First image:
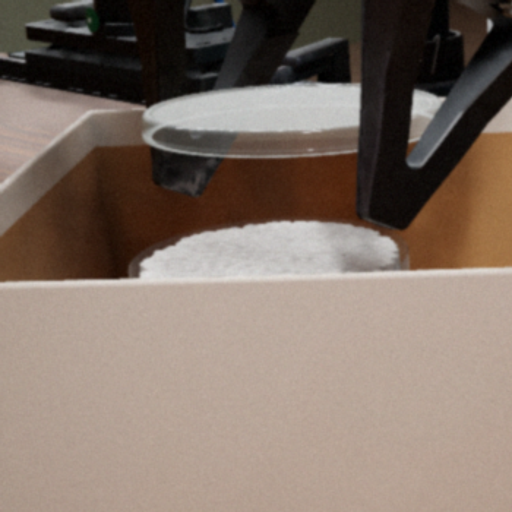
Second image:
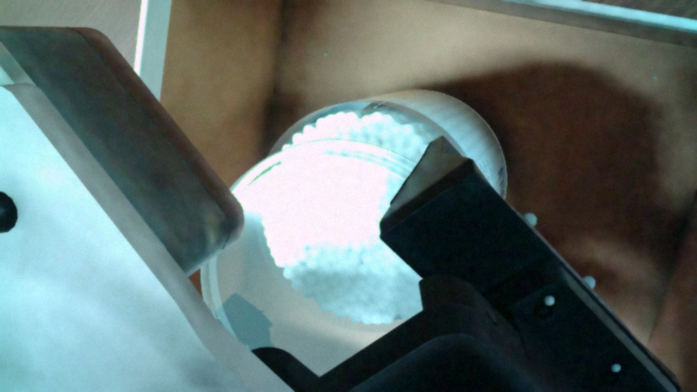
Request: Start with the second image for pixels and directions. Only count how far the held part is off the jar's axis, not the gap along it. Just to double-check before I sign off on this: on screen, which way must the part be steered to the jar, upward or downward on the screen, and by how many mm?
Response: Upward, 10 mm
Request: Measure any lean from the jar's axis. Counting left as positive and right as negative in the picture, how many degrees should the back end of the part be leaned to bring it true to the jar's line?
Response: 3°
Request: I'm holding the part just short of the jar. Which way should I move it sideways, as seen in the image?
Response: Left.
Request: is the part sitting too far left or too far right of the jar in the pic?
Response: too far right
